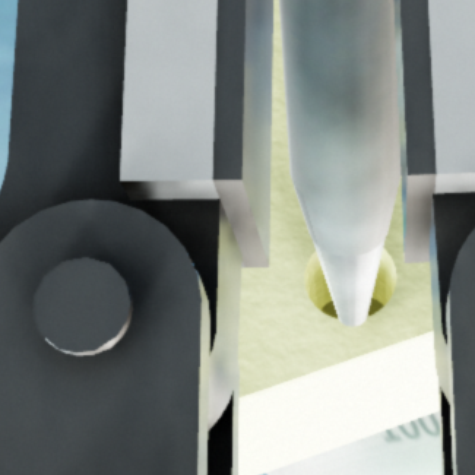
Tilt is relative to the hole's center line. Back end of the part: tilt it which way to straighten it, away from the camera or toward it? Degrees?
Toward the camera, 15°

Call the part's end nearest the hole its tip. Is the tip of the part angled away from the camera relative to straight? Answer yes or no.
no

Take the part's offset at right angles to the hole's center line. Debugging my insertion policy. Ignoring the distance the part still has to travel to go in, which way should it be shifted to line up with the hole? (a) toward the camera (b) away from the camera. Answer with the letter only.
b

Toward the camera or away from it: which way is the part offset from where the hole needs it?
Toward

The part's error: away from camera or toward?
Toward the camera.
